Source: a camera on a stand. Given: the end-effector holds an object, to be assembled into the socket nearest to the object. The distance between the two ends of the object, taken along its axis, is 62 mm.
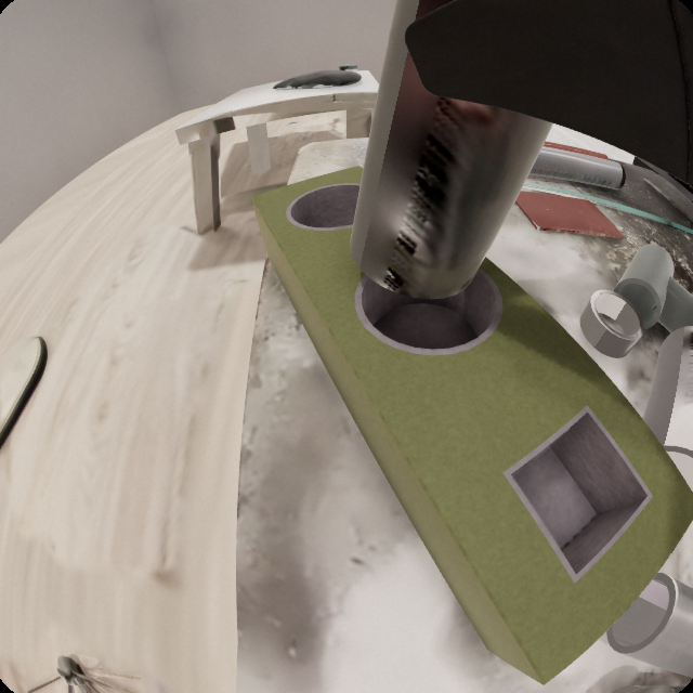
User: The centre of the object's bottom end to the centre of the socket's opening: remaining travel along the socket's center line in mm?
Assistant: 7.7 mm
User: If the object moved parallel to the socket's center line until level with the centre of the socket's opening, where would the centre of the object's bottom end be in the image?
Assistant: (413, 273)
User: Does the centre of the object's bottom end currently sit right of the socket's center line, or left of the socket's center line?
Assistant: Left
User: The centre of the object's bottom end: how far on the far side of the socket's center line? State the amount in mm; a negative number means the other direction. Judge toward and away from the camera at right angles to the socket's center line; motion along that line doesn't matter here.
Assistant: 7.8
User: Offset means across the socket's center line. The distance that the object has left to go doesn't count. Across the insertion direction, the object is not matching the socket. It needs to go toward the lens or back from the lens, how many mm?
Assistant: Toward the lens, 7.8 mm.
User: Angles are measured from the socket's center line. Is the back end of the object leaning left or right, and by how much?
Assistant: Right, 13°
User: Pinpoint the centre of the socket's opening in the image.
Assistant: (430, 295)
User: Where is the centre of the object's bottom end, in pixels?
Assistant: (414, 251)
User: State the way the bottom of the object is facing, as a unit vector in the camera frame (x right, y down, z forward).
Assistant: [-0.13, 0.53, 0.84]
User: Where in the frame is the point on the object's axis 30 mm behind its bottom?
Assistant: (450, 148)
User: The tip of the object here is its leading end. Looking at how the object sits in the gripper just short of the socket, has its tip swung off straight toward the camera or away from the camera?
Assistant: Its tip has swung 2° away from the camera.
